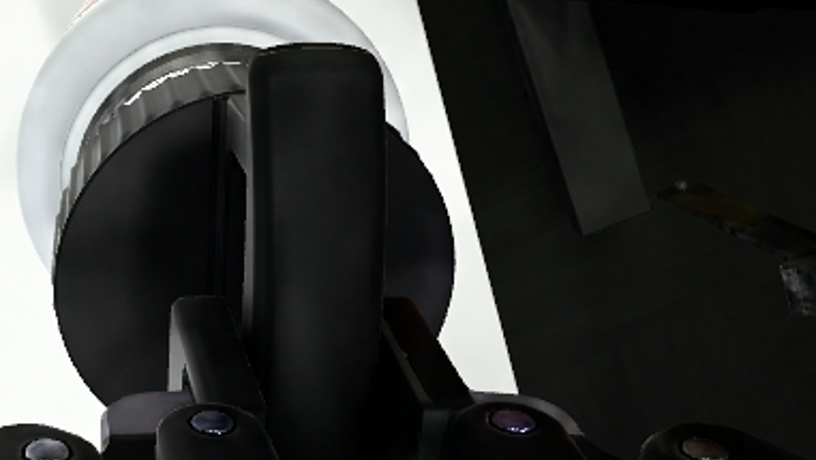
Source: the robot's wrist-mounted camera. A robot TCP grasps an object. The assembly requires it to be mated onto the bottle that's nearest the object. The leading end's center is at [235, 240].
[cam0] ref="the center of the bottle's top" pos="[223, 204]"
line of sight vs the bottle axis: 13°
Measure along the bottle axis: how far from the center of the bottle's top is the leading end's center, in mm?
Hard to tell when looking along the axis: about 3 to 27 mm. A side view would settle it.
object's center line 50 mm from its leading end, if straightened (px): [264, 326]
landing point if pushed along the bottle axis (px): [229, 220]
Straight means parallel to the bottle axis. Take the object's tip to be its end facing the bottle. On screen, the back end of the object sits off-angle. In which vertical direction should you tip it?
Up
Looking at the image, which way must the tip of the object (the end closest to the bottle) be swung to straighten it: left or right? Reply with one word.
right
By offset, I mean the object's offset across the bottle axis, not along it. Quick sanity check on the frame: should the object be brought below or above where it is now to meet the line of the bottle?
Above
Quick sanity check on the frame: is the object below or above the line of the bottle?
Below
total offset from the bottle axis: 3.6 mm
